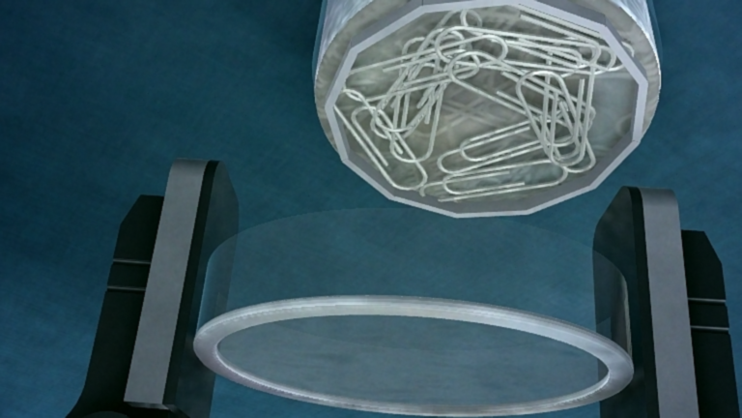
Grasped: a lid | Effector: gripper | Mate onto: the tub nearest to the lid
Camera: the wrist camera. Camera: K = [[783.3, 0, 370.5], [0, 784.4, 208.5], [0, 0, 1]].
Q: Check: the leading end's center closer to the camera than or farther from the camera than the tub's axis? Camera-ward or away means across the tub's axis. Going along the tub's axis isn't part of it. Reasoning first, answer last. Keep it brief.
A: Leading end at (413,295), tub at (482,125)
Gap along the axis ≈ 33.1 mm
Pushed straight on, it lands at (421,131)
Its miss has a component of 6.5 px farther from the camera
Scale that way ≈ 3.95 px/mm
Offset = 6.5 / 3.95 = 1.6 mm
=> Farther
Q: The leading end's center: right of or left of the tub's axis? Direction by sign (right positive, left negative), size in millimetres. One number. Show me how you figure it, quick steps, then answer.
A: Leading end at (413,295), tub at (482,125)
Gap along the axis ≈ 33.1 mm
Pushed straight on, it lands at (421,131)
Its miss has a component of 61.6 px left
Scale that way ≈ 5.8 px/mm
Offset = 61.6 / 5.8 = 10.6 mm
=> -10.6
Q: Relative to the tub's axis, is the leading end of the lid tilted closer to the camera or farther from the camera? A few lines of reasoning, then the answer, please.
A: Leading end at (413,295)
10 mm back along its center line: (409,361)
If it were straight, that would be at (410,356)
The difference has a component of 6.4 px farther from the camera
At about 3.15 px/mm, that's 6.4 / 3.15 = 2.0 mm
Its tail end leans asin(2.0 / 10) = 12° that way, so its leading end points closer to the camera
=> Closer
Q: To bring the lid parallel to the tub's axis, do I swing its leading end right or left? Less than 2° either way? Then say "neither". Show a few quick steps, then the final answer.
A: Leading end at (413,295)
10 mm back along its center line: (409,361)
If it were straight, that would be at (410,356)
The difference has a component of 0.9 px left
At about 6.99 px/mm, that's 0.9 / 6.99 = 0.1 mm
Its tail end leans asin(0.1 / 10) = 1° that way, so its leading end points right
=> neither
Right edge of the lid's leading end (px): (622,303)
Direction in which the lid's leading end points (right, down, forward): [0.07, -0.90, 0.42]
